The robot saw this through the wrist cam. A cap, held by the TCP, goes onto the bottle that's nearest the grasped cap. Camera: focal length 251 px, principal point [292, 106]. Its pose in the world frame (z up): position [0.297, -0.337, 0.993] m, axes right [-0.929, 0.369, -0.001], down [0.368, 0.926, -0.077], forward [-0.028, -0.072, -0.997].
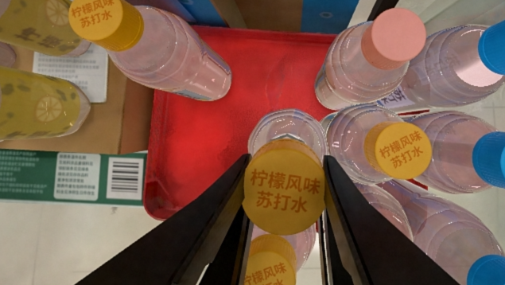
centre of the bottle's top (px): [286, 158]
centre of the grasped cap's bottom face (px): [285, 176]
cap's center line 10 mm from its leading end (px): [284, 184]
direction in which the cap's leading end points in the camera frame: [0.00, -0.01, 1.00]
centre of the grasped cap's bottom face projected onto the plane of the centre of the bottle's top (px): [287, 165]
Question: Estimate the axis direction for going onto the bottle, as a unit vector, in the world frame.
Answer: [0.00, 0.00, -1.00]
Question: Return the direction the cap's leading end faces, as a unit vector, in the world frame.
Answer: [-0.03, -0.08, -1.00]
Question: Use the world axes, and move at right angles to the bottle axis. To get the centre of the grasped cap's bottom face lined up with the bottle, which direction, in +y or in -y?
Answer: -y
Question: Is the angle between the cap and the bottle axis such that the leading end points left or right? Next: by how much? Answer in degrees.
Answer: 0°
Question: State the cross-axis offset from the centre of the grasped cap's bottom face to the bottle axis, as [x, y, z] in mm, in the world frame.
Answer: [-0.9, -3.5, 0.0]
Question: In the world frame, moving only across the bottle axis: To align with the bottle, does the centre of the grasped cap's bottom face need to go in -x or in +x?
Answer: -x
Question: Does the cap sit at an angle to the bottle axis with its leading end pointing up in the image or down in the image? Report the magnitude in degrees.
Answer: 5° up
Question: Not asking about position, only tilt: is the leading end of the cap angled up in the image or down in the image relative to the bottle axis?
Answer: up
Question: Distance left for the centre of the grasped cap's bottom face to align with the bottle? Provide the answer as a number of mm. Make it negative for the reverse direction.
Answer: 0.4
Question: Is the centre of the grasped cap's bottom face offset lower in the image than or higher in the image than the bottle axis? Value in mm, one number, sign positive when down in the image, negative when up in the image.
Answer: 3.6
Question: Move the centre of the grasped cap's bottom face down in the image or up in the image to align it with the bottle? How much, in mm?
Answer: 3.6 mm up
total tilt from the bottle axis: 5°
